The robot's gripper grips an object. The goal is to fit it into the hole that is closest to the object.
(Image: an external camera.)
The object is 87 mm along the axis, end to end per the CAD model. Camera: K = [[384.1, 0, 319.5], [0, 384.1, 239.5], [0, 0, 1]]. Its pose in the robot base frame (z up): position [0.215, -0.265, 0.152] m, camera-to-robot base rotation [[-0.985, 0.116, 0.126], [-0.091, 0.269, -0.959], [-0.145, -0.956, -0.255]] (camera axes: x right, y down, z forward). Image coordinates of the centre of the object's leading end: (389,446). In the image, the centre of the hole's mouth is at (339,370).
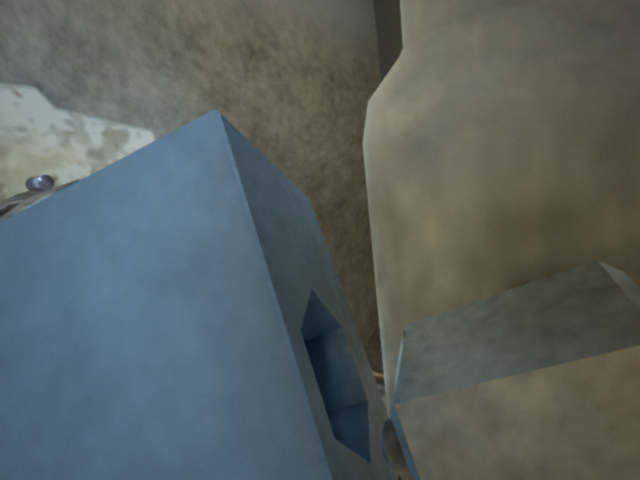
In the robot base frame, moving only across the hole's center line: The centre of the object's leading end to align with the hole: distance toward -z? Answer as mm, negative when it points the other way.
-5
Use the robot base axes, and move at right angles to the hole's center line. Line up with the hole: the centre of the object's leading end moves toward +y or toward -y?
-y
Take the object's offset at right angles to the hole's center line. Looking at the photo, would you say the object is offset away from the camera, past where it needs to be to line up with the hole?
No
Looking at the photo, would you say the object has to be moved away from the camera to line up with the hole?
Yes
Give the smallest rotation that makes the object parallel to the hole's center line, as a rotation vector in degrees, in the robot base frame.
[4, -6, 13]
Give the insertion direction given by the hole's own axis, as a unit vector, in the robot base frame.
[0.96, 0.00, -0.29]
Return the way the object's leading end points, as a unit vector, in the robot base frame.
[0.90, -0.23, -0.37]
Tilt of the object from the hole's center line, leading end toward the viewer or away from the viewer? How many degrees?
away, 14.3°
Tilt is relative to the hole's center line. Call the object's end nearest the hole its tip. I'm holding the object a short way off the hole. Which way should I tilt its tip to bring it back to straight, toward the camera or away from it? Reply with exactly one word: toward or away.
toward
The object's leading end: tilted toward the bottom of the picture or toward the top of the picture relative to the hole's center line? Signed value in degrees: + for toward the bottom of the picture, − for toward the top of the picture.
-3.3
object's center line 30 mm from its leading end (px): (595,408)
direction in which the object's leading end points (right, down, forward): [-0.81, 0.40, 0.43]
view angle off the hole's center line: 74.7°
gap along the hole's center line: 8 mm
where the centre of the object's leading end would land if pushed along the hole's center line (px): (347,459)
